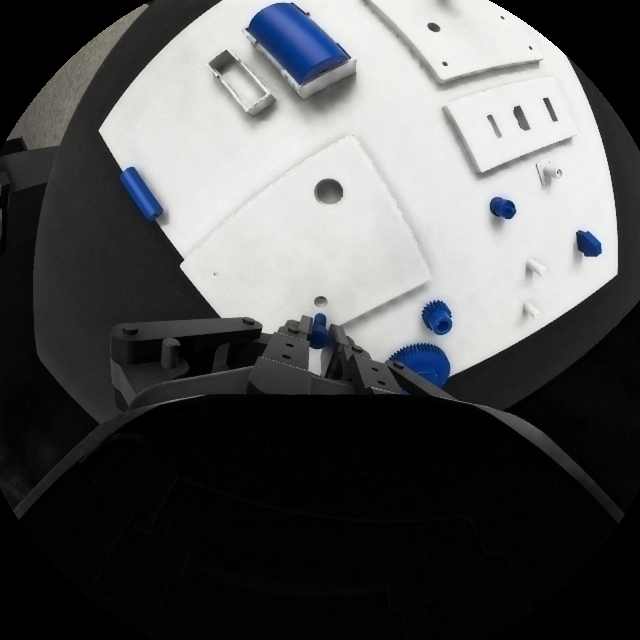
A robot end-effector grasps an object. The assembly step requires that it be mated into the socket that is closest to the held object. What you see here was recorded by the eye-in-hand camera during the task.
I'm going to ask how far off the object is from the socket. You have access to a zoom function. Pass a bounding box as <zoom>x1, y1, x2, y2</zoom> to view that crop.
<zoom>260, 270, 360, 370</zoom>
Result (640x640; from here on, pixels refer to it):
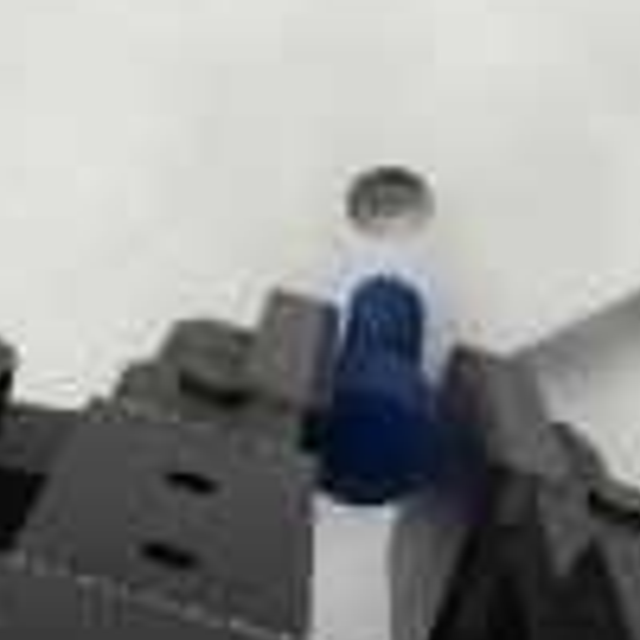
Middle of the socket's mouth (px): (389, 206)
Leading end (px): (387, 310)
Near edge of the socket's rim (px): (396, 169)
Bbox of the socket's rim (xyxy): [348, 168, 431, 243]
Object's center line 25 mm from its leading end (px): (366, 434)
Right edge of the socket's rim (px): (431, 214)
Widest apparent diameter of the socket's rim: 84 px
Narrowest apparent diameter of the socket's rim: 74 px
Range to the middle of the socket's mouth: 17.1 cm
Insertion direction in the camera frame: [0.09, -0.52, 0.85]
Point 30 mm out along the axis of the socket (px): (360, 358)
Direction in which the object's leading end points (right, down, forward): [0.08, -0.46, 0.89]
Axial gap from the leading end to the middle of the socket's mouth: 8.7 mm
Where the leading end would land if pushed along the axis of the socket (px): (394, 268)
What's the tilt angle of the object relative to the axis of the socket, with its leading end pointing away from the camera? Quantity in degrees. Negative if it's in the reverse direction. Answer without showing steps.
4
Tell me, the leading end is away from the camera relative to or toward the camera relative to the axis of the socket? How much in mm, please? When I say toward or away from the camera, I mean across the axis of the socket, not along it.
Away, 7.5 mm
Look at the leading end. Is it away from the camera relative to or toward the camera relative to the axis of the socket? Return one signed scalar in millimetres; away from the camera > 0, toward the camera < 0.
7.5
